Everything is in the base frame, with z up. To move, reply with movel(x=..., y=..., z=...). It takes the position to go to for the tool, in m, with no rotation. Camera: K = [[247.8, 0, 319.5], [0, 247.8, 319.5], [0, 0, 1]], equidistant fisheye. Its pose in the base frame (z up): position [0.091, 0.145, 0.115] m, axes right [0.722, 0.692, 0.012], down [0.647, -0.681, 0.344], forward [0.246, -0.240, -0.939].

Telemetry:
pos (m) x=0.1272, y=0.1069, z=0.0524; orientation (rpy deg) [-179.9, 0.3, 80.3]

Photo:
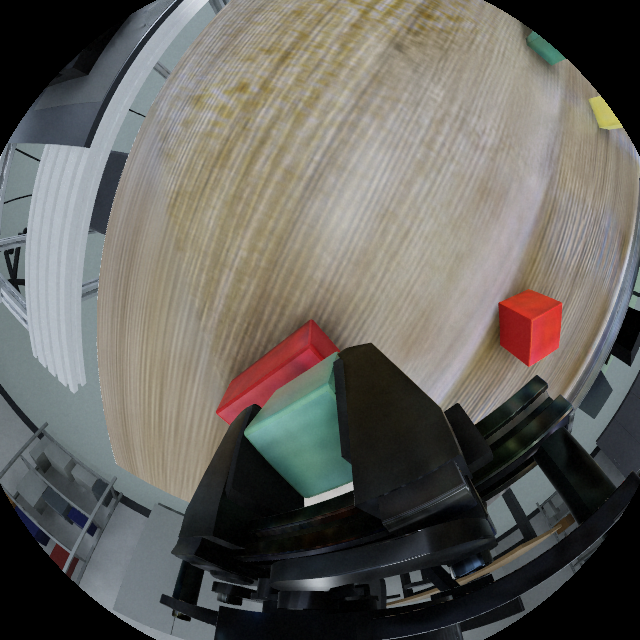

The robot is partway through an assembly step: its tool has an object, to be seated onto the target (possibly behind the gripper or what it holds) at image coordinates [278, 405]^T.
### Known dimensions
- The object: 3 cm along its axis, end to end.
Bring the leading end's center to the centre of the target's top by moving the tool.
movel(x=0.1208, y=0.0832, z=0.0394)
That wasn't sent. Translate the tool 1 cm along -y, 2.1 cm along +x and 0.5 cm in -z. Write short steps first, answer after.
Now at x=0.1272, y=0.1069, z=0.0524
Move by x=0.0210, y=-0.0100, z=-0.0050
x: 0.1272 + 0.0210 = 0.1482
y: 0.1069 - 0.0100 = 0.0969
z: 0.0524 - 0.0050 = 0.0474
Answer: movel(x=0.1482, y=0.0969, z=0.0474)
